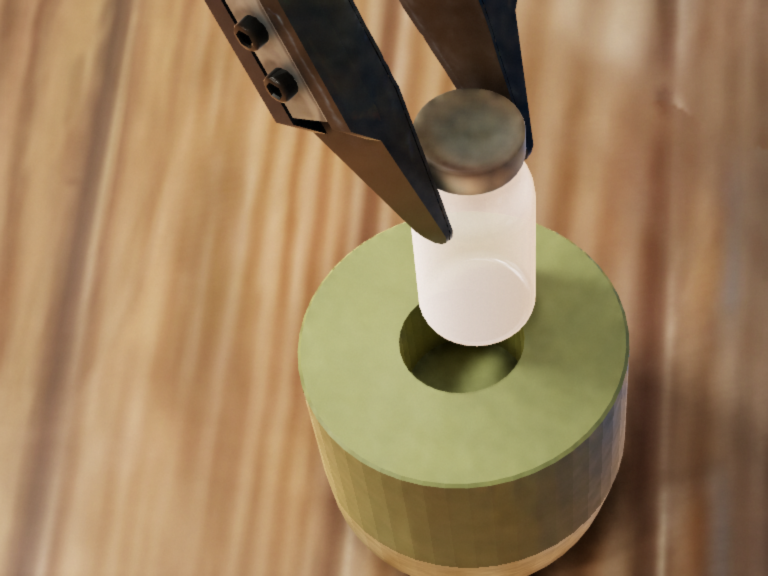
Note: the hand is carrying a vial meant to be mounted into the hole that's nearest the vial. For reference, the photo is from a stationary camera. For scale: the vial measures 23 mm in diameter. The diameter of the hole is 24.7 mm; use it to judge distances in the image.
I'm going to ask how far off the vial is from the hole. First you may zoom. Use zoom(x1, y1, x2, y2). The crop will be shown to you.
zoom(270, 0, 680, 410)
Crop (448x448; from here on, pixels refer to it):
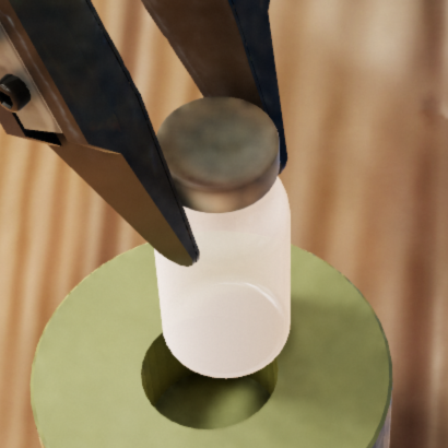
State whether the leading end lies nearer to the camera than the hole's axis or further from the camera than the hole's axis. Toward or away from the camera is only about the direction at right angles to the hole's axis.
Further
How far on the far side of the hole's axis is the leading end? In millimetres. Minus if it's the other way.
6.9
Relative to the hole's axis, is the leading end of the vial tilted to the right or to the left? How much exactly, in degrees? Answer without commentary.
1° left
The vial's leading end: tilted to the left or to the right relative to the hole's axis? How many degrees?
1° left
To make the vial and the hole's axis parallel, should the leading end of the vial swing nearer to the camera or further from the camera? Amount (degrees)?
0°
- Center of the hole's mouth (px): [209, 371]
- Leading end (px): [226, 329]
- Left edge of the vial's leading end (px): [163, 334]
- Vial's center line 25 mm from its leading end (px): [222, 244]
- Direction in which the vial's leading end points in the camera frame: [0.08, 0.58, 0.81]
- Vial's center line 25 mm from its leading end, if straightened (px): [218, 244]
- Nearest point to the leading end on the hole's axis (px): [208, 362]
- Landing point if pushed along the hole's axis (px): [227, 338]
